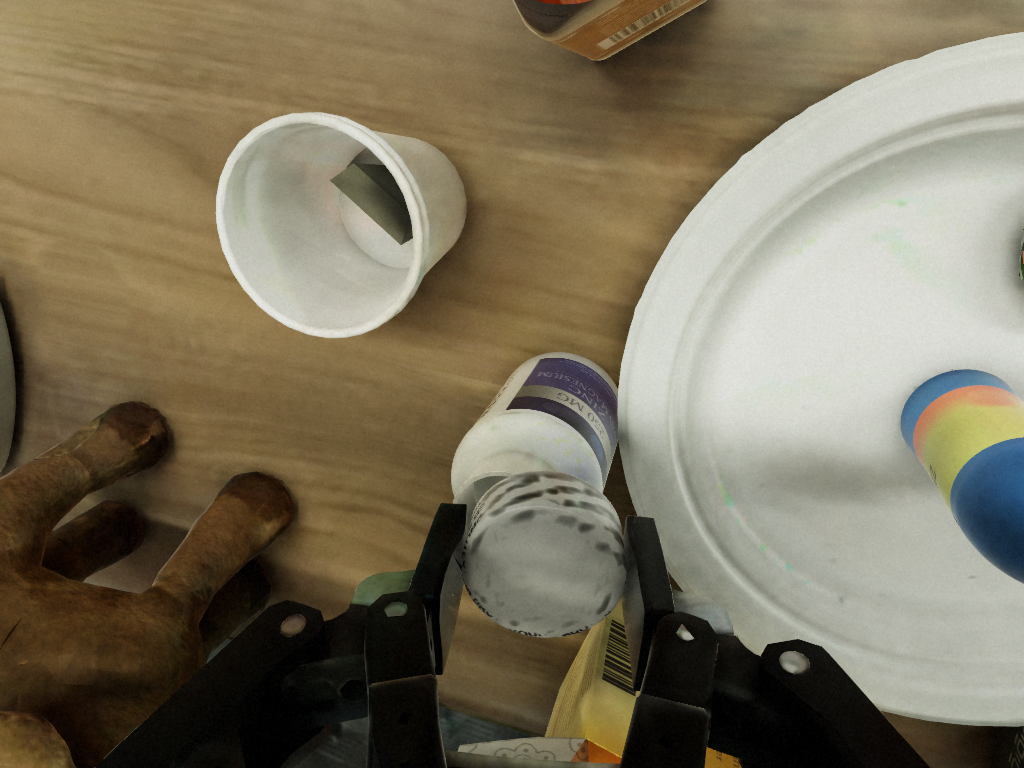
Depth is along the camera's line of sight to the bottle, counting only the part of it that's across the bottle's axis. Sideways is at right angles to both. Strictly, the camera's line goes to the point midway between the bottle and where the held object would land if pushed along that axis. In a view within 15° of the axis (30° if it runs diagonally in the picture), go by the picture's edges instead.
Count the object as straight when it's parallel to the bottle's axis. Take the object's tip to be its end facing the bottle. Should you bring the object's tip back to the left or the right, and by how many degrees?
The right, 9.7°
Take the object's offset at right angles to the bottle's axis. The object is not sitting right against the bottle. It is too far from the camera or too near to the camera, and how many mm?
Too near to the camera, by 7.3 mm.
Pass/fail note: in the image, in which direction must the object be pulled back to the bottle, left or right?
Left
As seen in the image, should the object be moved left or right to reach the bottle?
Left
